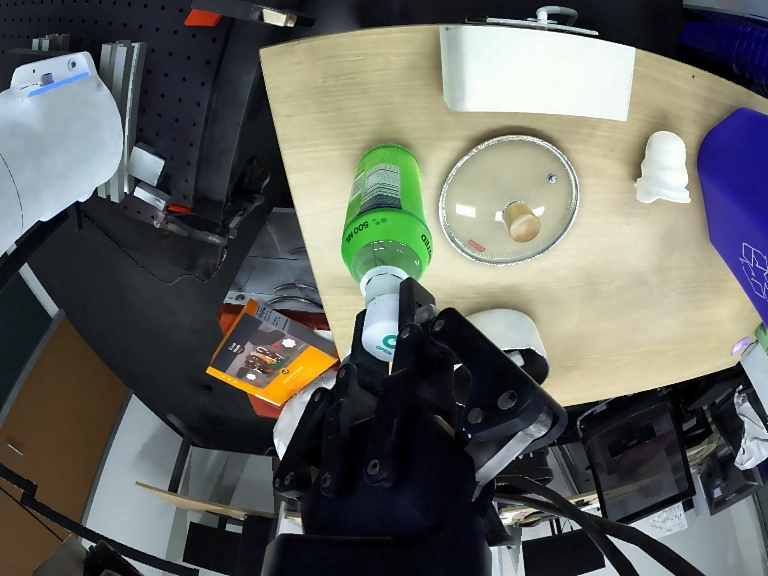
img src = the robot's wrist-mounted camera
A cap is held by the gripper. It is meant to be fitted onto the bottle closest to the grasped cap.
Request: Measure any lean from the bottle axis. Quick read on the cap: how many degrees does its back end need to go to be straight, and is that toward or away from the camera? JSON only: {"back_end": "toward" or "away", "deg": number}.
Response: {"back_end": "away", "deg": 5}
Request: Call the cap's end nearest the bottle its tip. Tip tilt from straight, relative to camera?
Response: 5° away from the camera.
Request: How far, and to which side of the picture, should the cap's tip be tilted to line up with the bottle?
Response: 4° to the left
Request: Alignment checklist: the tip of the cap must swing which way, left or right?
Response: left
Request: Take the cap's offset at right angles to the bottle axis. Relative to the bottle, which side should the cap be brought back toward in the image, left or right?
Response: Left
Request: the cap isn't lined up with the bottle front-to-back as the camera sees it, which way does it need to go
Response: back, away from the camera
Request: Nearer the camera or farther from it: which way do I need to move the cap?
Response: Farther from it.
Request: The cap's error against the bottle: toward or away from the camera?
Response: Toward
